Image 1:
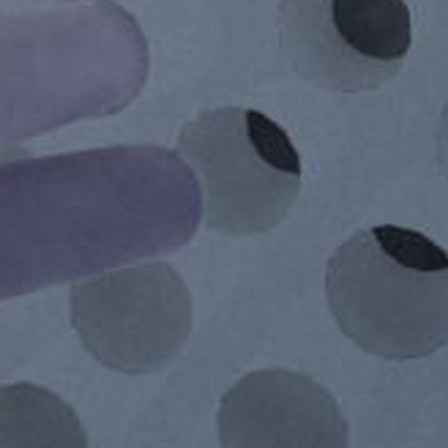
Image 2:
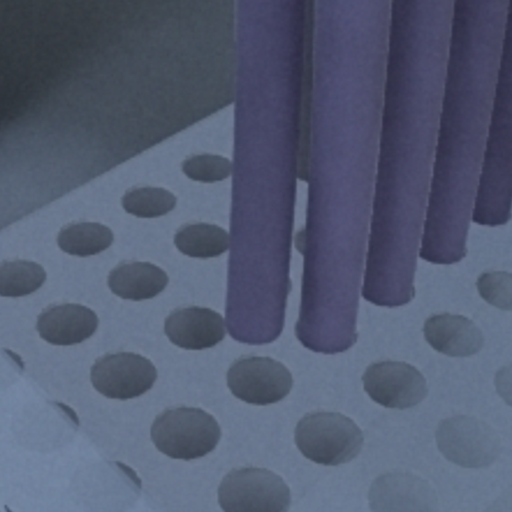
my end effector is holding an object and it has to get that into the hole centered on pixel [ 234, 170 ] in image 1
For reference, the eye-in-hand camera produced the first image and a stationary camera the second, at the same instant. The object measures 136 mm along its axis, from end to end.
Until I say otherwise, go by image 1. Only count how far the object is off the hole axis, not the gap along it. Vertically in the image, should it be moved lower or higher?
Higher
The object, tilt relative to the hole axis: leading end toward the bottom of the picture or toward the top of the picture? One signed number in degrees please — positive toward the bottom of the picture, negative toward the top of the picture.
0
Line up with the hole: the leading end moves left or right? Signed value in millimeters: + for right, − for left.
5
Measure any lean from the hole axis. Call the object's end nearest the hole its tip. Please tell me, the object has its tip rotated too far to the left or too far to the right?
Too far to the right.
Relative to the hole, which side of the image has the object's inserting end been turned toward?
Right
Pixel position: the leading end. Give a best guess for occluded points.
(156, 198)
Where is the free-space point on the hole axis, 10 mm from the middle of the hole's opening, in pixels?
(215, 185)
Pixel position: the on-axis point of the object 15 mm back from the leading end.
(63, 217)
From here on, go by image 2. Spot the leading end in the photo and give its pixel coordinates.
(253, 332)
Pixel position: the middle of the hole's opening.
(259, 377)
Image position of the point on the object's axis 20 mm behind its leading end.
(262, 203)
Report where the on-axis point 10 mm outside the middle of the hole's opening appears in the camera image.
(262, 328)
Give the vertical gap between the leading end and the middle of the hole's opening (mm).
3
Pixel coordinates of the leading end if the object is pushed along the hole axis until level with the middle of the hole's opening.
(252, 348)
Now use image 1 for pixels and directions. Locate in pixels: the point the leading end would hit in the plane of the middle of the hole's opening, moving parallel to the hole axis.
(163, 193)
